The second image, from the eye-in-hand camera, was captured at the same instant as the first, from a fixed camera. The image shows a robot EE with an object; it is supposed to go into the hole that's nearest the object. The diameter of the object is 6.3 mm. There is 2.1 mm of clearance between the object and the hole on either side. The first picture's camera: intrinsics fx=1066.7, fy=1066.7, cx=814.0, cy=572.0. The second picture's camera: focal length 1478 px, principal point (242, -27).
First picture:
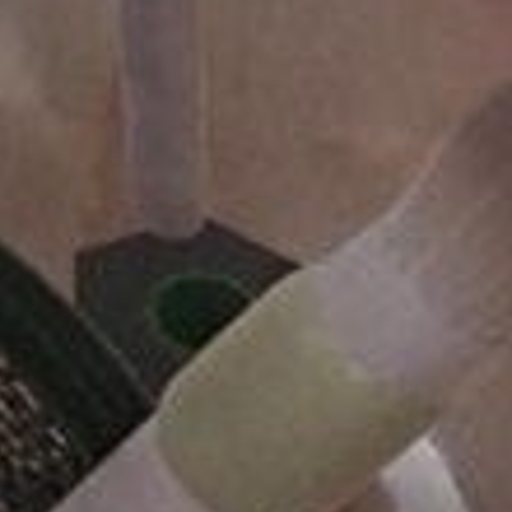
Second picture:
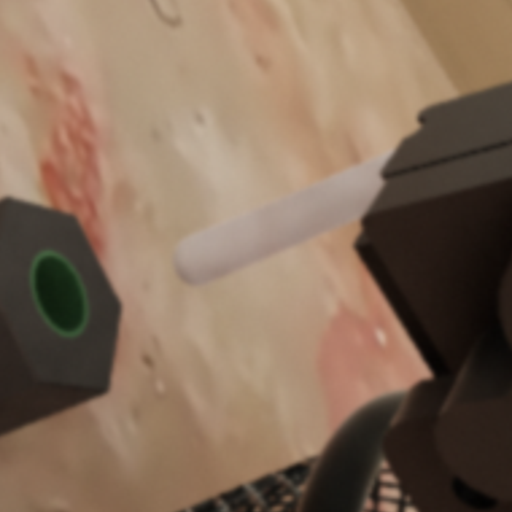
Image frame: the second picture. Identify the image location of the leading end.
(177, 268)
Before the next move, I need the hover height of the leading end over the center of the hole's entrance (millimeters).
19 mm
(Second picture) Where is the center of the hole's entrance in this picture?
(59, 293)
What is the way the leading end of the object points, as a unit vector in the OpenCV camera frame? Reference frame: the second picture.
[-0.83, 0.42, 0.38]
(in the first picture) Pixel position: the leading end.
(171, 225)
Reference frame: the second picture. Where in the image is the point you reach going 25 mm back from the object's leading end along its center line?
(347, 196)
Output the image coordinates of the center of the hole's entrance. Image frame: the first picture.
(206, 315)
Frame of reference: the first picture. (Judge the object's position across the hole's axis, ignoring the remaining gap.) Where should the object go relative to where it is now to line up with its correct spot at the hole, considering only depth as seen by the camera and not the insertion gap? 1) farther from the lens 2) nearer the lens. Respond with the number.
1
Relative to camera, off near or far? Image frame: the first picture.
Near
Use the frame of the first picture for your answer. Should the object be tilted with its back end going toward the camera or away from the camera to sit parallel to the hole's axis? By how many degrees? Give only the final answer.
0°
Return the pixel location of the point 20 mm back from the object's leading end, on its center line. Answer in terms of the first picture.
(162, 74)
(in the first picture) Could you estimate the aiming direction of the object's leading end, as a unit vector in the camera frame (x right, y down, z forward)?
[-0.45, 0.37, 0.81]
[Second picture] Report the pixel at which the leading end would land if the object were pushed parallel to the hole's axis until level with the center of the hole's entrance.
(58, 320)
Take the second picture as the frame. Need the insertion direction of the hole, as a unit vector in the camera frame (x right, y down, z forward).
[-0.83, 0.42, 0.37]
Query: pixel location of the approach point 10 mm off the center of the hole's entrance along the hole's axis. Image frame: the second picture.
(120, 266)
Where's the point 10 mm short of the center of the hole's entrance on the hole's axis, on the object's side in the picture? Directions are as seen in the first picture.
(206, 262)
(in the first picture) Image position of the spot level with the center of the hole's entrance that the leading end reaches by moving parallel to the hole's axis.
(175, 332)
